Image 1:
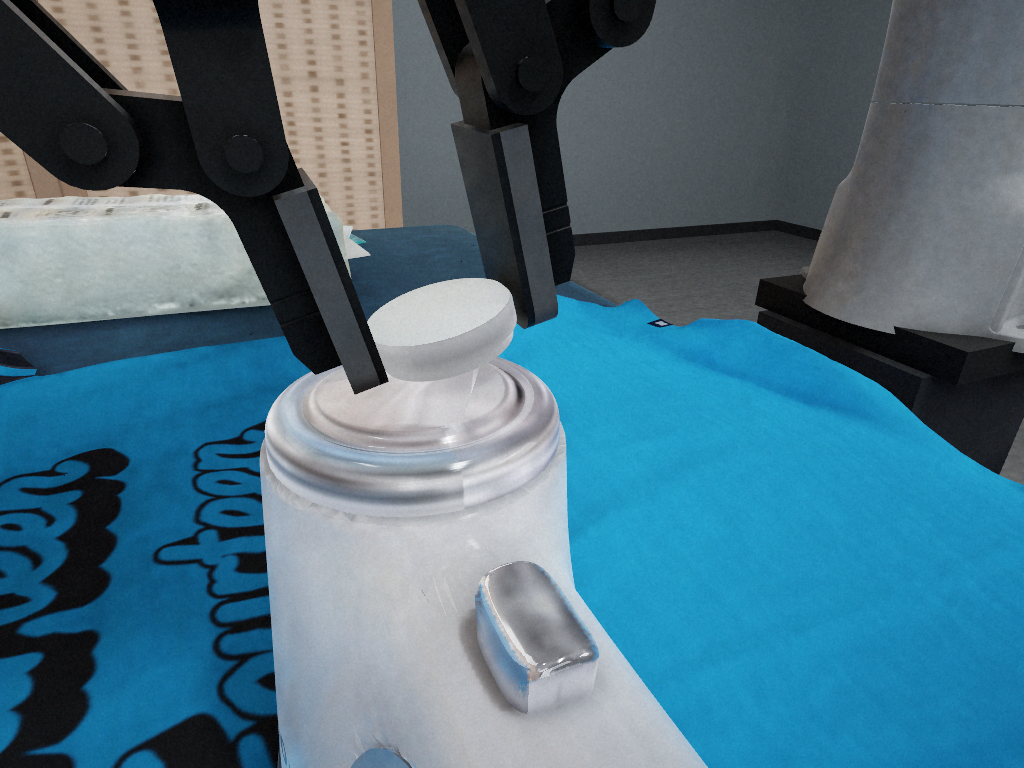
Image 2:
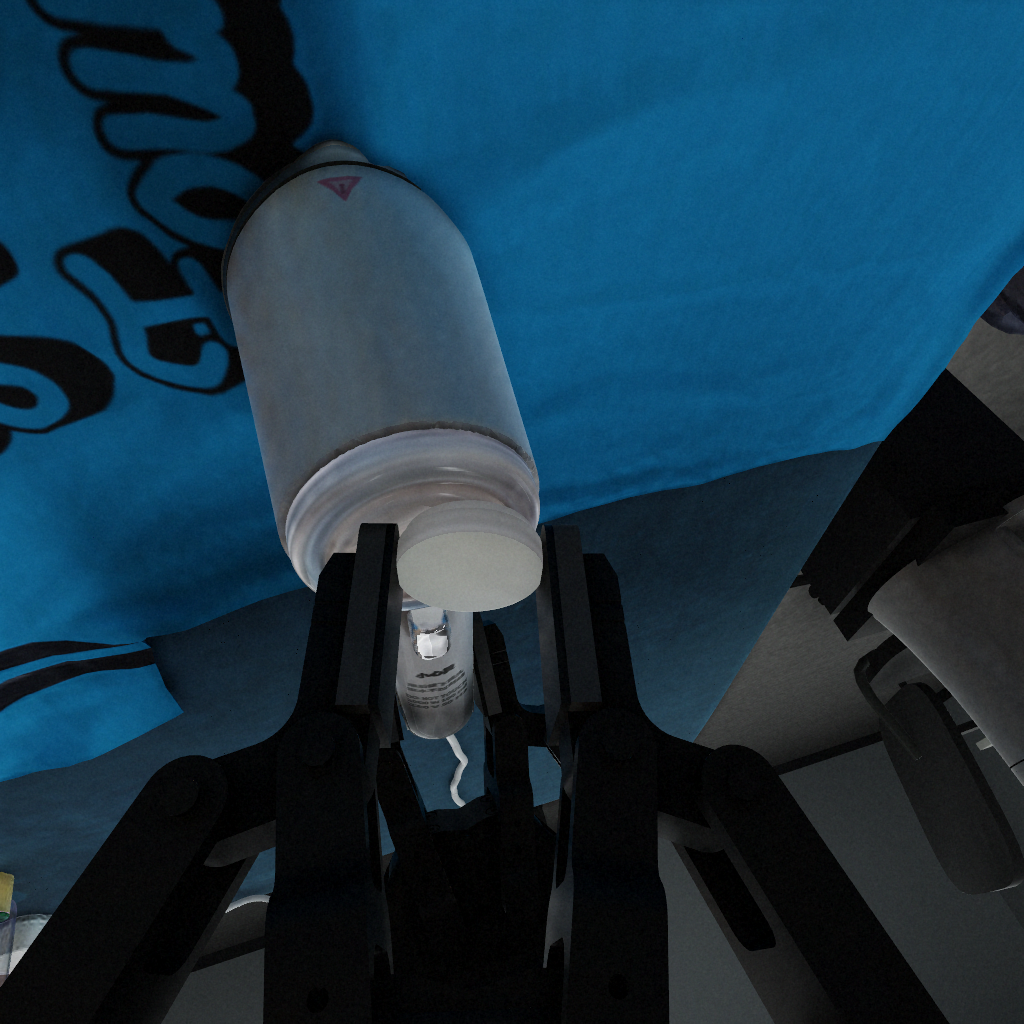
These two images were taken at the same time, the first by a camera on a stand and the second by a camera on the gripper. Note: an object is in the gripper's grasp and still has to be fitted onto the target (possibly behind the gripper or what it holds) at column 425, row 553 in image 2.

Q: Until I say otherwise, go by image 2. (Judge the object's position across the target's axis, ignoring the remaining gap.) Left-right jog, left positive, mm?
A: 9.8 mm

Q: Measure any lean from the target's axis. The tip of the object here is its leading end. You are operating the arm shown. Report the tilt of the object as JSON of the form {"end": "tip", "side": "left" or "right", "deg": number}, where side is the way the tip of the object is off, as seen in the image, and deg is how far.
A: {"end": "tip", "side": "right", "deg": 14.6}

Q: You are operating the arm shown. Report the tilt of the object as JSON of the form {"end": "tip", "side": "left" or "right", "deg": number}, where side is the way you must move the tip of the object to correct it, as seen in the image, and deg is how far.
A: {"end": "tip", "side": "left", "deg": 14.6}

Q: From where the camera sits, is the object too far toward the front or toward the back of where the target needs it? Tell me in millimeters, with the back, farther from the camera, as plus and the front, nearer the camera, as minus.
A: -6.4 mm

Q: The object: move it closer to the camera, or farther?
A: Farther

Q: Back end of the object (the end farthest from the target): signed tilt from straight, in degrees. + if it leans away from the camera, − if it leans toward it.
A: -1.7°

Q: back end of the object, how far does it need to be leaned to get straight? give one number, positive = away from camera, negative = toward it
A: +1.7°
